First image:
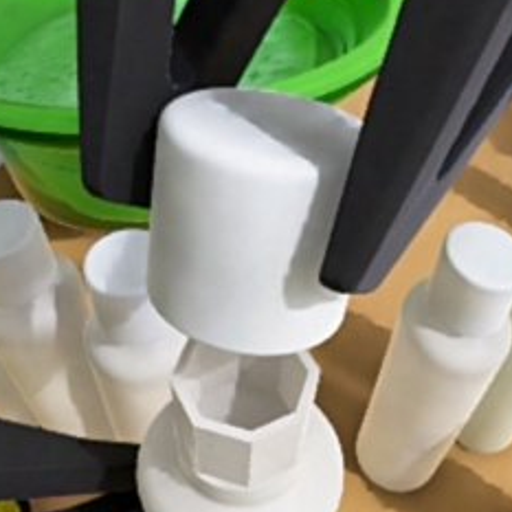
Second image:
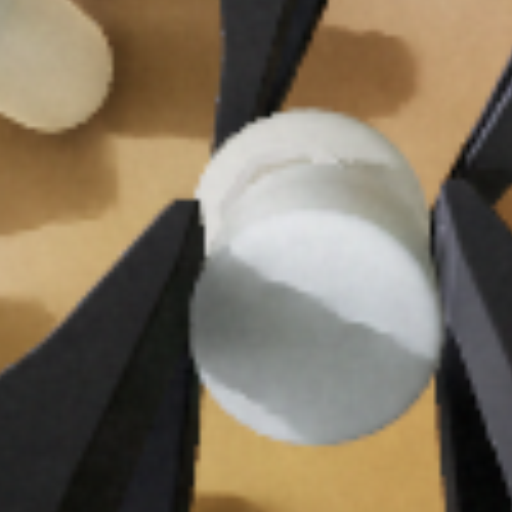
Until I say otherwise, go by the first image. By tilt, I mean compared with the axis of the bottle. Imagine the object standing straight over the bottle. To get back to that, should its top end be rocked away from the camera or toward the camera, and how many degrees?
Toward the camera, 15 degrees.
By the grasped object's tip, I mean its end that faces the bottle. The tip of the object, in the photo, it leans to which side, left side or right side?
left
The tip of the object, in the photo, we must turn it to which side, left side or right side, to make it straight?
right
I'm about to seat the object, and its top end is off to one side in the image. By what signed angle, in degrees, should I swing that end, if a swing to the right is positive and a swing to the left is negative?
-7°
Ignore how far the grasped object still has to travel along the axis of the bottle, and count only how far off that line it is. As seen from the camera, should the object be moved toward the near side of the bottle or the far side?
near
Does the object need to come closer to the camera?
Yes.
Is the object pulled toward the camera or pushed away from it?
pushed
